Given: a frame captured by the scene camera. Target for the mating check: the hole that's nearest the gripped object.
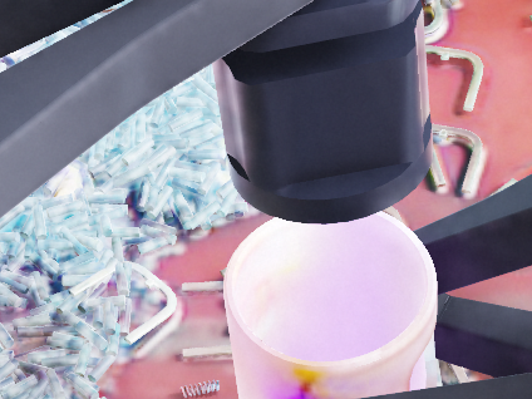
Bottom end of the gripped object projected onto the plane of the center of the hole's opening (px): (339, 285)
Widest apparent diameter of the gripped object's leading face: 204 px
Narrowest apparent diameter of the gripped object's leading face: 127 px
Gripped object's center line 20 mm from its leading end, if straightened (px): (323, 58)
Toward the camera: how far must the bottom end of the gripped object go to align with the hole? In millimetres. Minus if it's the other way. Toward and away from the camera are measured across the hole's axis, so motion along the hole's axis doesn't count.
-1
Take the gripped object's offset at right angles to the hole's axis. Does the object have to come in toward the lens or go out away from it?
out
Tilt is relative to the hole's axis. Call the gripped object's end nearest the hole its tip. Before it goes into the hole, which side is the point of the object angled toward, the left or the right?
It's angled toward the right.
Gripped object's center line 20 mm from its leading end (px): (317, 40)
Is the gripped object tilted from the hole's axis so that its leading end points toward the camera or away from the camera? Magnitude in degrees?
Toward, 10°
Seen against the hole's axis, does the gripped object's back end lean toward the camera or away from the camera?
Away
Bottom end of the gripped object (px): (330, 162)
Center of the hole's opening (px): (329, 281)
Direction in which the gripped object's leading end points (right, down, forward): [0.18, 0.71, 0.68]
